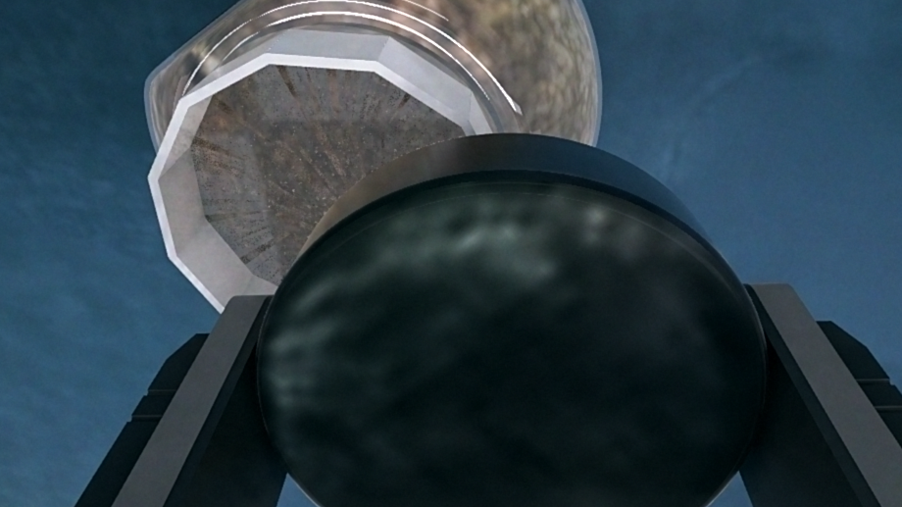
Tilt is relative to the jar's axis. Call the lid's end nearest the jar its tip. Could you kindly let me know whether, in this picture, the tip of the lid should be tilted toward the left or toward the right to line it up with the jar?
The tip should be tilted toward the left.
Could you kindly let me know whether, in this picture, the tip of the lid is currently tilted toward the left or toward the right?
The tip is tilted toward the right.
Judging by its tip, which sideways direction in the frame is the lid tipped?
Right
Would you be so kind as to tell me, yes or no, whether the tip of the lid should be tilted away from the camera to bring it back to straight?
No
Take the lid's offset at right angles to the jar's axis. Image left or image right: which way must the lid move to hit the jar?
Image left
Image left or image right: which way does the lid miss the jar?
Image right
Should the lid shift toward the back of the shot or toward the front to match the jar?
Toward the front
